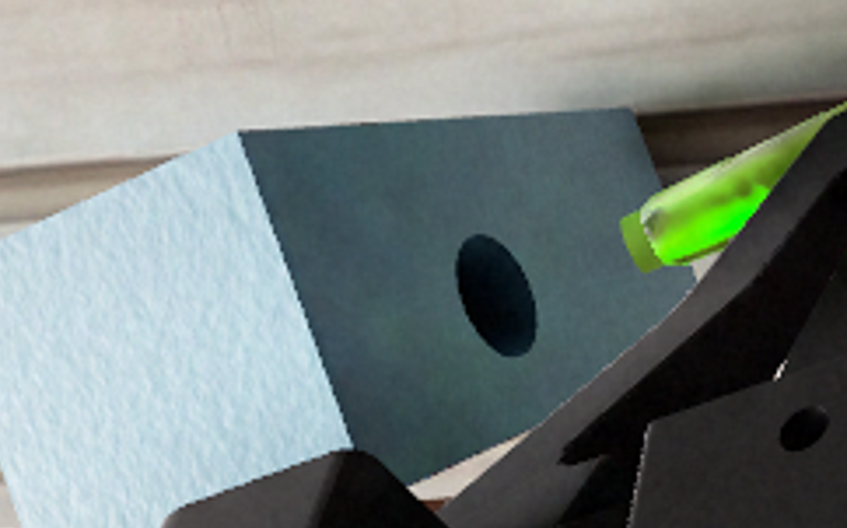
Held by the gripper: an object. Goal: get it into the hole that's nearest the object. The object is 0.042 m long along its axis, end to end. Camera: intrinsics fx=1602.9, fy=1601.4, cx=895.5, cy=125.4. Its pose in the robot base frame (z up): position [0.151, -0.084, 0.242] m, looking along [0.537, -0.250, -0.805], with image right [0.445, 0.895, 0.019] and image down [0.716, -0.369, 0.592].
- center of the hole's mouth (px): (498, 295)
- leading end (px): (633, 245)
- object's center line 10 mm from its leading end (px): (712, 212)
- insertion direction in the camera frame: [-0.90, 0.37, 0.25]
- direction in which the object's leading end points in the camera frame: [-0.92, 0.39, 0.09]
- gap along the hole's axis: 14.8 mm
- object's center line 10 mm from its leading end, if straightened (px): (708, 215)
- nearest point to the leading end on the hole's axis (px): (609, 250)
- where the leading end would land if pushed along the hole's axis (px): (525, 290)
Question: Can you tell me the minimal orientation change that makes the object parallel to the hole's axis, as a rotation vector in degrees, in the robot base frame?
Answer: [8, 0, 5]
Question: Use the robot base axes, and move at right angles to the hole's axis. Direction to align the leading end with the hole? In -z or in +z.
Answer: +z
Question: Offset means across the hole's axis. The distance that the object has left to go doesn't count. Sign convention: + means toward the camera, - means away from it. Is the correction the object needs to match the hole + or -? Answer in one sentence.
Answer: The correction is +.
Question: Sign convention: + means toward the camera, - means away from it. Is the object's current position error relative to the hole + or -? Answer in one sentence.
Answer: The error is -.
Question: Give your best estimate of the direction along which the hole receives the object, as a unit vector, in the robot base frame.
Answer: [0.00, -1.00, 0.00]
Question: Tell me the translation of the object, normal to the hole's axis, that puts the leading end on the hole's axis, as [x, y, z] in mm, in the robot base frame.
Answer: [-4.0, 0.0, 4.9]
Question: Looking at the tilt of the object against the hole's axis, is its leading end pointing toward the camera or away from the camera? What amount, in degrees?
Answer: toward, 10 degrees
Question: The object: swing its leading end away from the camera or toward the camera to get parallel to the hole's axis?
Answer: away
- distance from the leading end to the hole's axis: 6.4 mm
